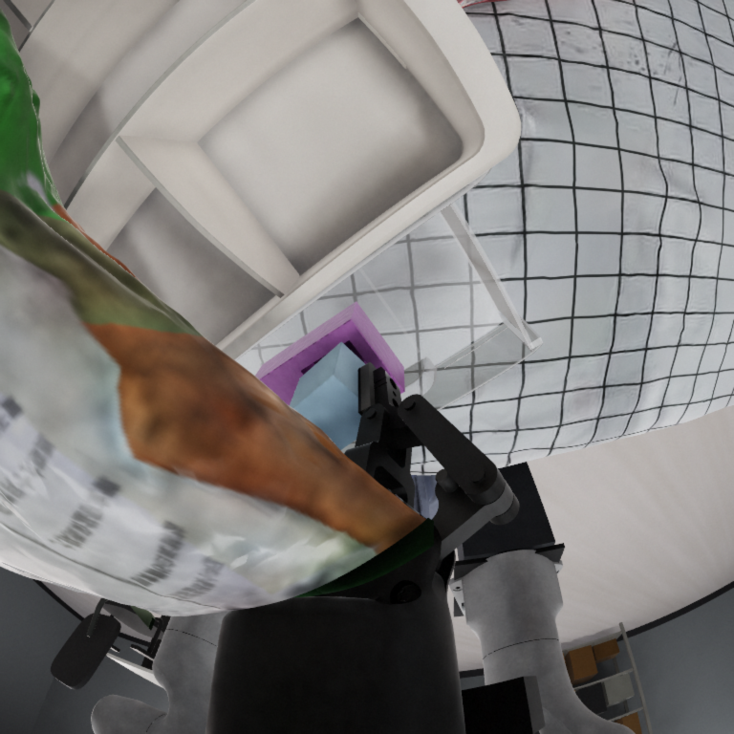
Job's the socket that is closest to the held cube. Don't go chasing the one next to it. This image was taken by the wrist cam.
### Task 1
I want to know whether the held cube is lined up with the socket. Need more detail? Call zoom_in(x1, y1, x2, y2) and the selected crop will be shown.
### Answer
zoom_in(270, 280, 440, 450)
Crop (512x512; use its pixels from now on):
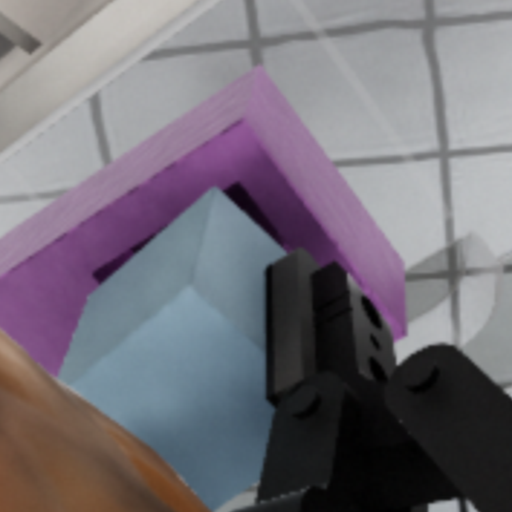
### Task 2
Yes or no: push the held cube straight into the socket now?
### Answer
No. Twist the held cube 9° clockwise, as seen from its rear end. Move the held cube 4.1 mm to the far side. Then push it straight in.
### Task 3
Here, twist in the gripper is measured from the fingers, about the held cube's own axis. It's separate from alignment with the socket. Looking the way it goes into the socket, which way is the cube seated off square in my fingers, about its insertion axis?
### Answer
Counterclockwise
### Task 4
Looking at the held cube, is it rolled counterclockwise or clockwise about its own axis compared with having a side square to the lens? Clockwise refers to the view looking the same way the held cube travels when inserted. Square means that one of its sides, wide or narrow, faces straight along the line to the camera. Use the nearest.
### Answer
clockwise
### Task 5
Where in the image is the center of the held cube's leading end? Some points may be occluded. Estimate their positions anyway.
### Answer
[216, 301]
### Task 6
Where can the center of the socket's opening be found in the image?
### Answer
[218, 298]
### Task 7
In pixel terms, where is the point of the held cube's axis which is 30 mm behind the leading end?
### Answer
[197, 396]
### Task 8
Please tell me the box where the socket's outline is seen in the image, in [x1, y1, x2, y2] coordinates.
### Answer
[90, 180, 347, 402]
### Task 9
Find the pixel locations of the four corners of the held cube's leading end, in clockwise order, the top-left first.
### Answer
[87, 295], [215, 183], [347, 307], [217, 405]
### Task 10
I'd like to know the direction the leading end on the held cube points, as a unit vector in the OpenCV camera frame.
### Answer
[0.05, -0.50, 0.87]
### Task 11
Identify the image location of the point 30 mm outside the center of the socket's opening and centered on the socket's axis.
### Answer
[197, 383]
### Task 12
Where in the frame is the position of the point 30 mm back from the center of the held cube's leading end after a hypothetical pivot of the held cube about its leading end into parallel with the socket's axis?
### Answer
[193, 391]
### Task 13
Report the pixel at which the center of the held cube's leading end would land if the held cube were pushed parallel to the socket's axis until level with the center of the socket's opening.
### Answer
[221, 280]
